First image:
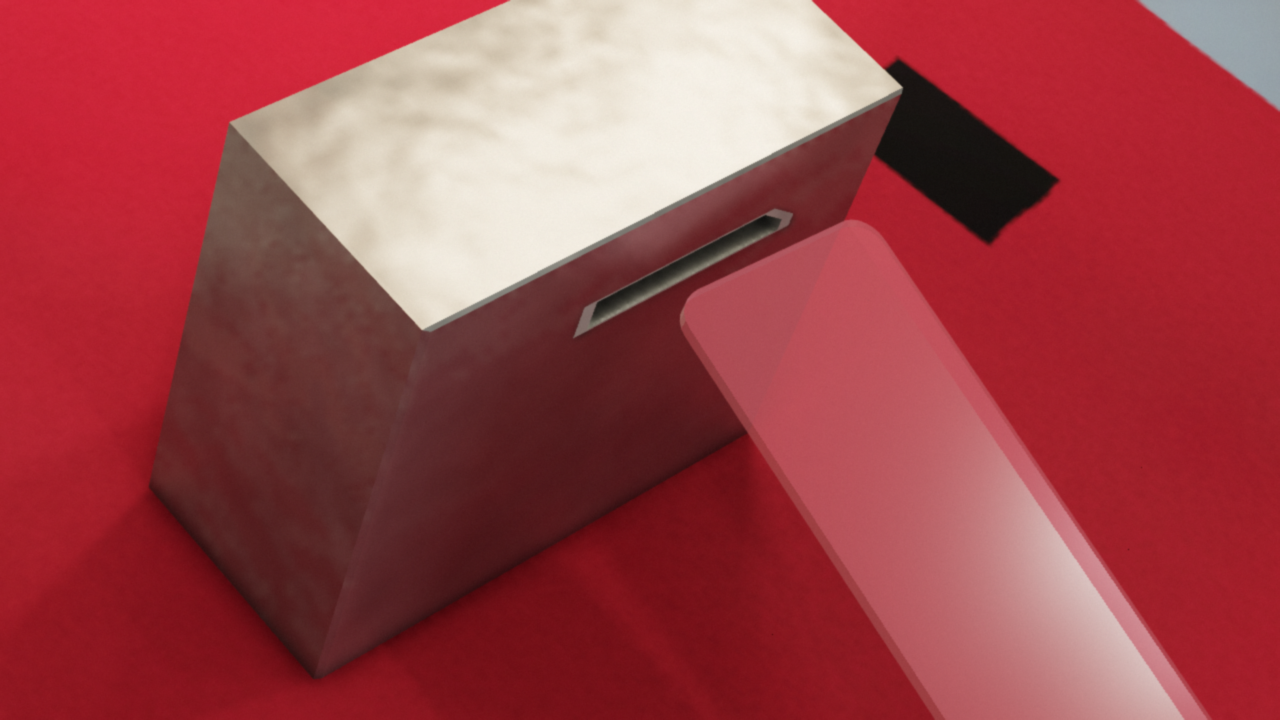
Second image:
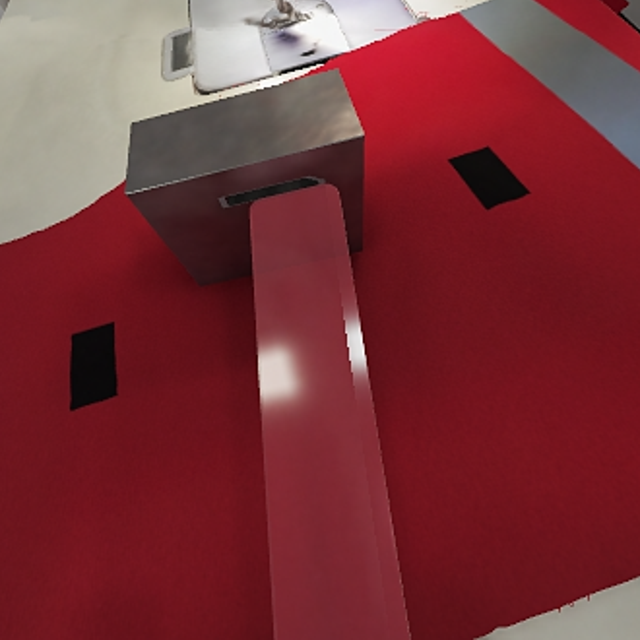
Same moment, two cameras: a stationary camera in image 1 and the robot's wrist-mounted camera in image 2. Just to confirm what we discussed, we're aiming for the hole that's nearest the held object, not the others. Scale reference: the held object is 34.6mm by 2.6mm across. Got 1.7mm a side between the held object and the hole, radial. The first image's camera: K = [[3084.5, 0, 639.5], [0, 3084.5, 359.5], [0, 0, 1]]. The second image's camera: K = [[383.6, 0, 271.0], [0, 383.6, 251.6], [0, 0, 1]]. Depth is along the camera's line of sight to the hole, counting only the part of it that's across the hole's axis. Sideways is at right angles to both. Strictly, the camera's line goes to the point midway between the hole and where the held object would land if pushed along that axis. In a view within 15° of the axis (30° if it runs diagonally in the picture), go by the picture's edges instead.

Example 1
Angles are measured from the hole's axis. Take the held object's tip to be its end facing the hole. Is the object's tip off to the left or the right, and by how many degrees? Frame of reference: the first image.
The right, 11°
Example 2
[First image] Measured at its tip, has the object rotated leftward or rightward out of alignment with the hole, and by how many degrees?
Rightward, 11°
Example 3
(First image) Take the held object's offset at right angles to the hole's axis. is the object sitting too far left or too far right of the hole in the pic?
too far right
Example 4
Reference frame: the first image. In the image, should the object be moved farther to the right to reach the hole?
No
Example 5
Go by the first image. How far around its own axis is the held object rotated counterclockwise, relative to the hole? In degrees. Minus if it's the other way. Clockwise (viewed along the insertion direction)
9
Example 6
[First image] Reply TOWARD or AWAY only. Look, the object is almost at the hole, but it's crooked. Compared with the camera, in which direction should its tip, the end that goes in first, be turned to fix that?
AWAY
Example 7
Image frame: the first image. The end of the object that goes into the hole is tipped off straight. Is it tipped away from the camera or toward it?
toward
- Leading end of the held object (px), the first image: (770, 258)
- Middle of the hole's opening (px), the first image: (689, 264)
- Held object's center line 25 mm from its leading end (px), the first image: (866, 402)
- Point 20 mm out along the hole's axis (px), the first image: (784, 360)
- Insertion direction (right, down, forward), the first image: [-0.65, -0.67, 0.35]
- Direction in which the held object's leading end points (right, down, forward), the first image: [-0.52, -0.81, 0.28]
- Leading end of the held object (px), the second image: (292, 193)
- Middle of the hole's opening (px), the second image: (271, 190)
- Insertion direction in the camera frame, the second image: [-0.14, -0.83, 0.54]
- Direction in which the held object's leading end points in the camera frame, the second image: [-0.07, -0.93, 0.37]
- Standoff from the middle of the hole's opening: 7.2 mm
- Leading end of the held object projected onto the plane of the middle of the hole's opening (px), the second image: (289, 179)
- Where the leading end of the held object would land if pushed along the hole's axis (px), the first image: (736, 224)
